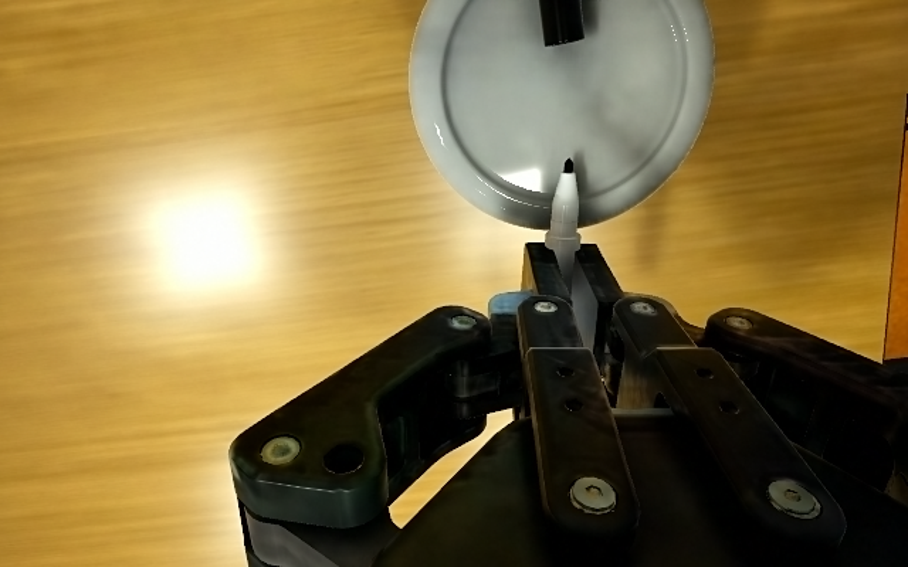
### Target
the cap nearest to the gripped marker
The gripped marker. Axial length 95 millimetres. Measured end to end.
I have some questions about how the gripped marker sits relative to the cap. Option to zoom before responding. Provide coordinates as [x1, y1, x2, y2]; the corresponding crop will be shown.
[390, 0, 680, 290]
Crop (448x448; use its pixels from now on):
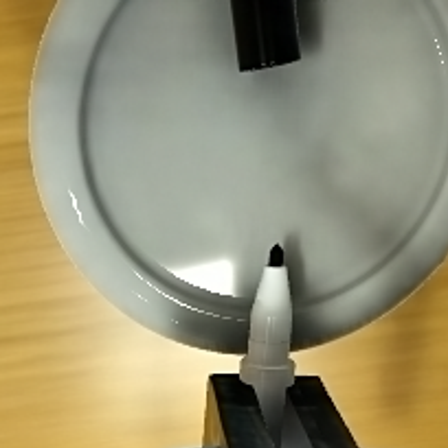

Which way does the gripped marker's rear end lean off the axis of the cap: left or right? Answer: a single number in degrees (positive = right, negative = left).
-12

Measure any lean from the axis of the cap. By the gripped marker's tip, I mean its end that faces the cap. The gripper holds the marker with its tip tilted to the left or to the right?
The tip is tilted to the right.

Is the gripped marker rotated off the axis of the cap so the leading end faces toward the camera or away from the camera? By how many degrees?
Toward, 2 degrees
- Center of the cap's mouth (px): (270, 66)
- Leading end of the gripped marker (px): (277, 242)
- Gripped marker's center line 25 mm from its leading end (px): (266, 382)
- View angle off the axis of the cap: 88 degrees
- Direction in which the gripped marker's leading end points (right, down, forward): [0.01, -0.93, -0.37]
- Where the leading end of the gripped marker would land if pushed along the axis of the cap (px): (255, 69)
